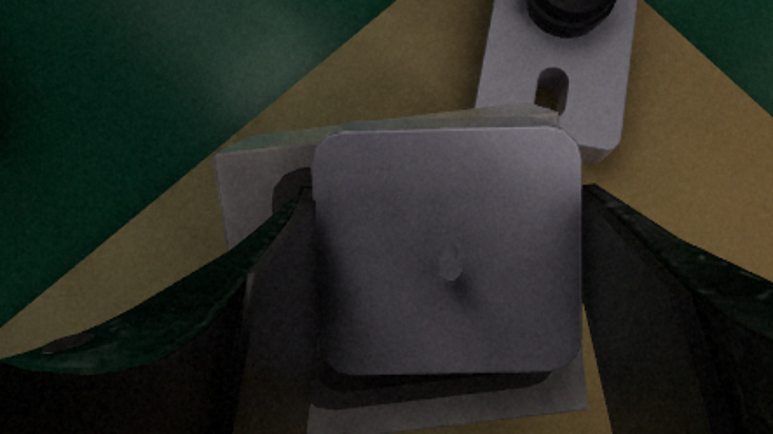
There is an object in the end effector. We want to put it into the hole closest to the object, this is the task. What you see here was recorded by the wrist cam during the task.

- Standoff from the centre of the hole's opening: 4.7 mm

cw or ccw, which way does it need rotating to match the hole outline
ccw

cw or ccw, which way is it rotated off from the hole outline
cw
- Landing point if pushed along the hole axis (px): (443, 222)

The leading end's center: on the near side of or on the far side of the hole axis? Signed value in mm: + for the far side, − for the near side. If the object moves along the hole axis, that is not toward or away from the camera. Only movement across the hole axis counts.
-13.2
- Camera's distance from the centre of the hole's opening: 16.7 cm
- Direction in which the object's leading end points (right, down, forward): [0.02, -0.10, 0.99]
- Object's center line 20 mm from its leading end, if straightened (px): (449, 251)
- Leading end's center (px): (444, 227)

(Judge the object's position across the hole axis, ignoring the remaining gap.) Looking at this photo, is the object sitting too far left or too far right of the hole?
It's sitting too far right.

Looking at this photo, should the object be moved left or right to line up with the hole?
It should be moved left.

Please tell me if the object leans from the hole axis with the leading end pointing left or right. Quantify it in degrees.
1° right
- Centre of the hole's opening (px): (416, 279)
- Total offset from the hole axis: 15.6 mm
